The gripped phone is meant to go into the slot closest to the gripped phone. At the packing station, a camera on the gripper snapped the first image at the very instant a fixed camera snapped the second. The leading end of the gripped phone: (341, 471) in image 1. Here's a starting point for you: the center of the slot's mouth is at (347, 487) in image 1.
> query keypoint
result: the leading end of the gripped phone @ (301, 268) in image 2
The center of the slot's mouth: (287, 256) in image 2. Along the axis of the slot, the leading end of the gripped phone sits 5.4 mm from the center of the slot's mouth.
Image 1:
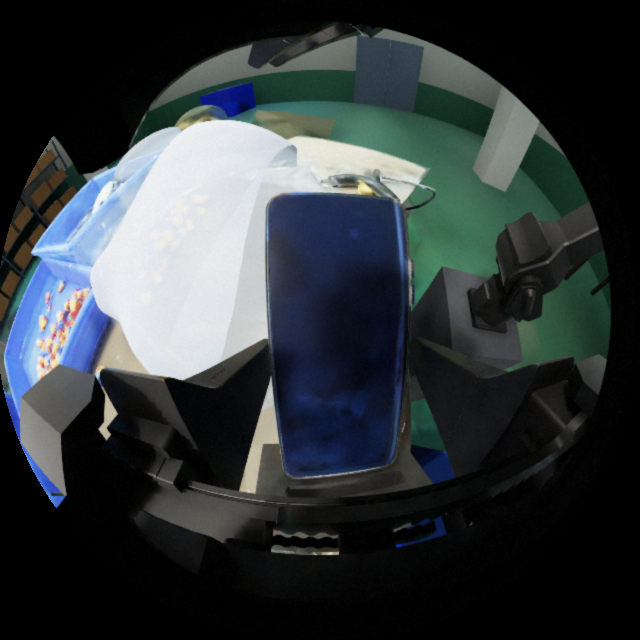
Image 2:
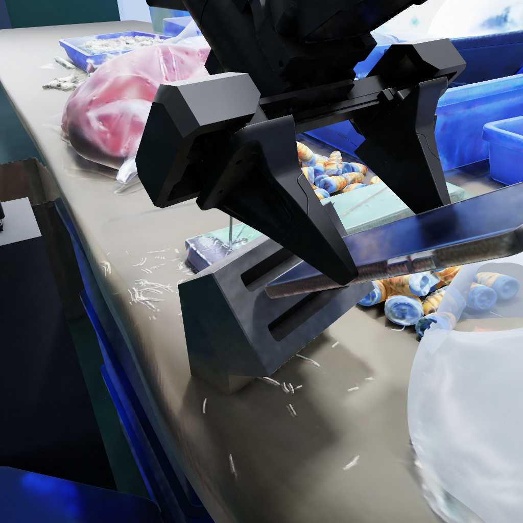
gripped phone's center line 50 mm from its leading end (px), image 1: (342, 405)
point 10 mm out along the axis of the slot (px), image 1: (347, 477)
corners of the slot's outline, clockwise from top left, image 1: (285, 486), (399, 469), (407, 481), (285, 501)
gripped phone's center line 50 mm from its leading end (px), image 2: (356, 254)
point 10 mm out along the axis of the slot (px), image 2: (296, 253)
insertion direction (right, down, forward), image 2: [-0.53, 0.17, 0.83]
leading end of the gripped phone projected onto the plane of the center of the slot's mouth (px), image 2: (296, 269)
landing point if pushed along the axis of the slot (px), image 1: (341, 477)

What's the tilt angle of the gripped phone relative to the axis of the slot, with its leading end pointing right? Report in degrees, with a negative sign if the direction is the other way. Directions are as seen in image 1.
-1

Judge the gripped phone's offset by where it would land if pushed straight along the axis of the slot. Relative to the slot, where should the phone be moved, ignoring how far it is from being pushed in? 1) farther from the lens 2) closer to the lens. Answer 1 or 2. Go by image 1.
2

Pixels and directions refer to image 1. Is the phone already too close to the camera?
No

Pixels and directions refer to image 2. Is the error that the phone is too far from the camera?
Yes

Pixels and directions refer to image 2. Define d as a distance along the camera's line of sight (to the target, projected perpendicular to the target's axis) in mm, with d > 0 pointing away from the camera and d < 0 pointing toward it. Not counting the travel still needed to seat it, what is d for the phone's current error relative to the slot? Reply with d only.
4.1
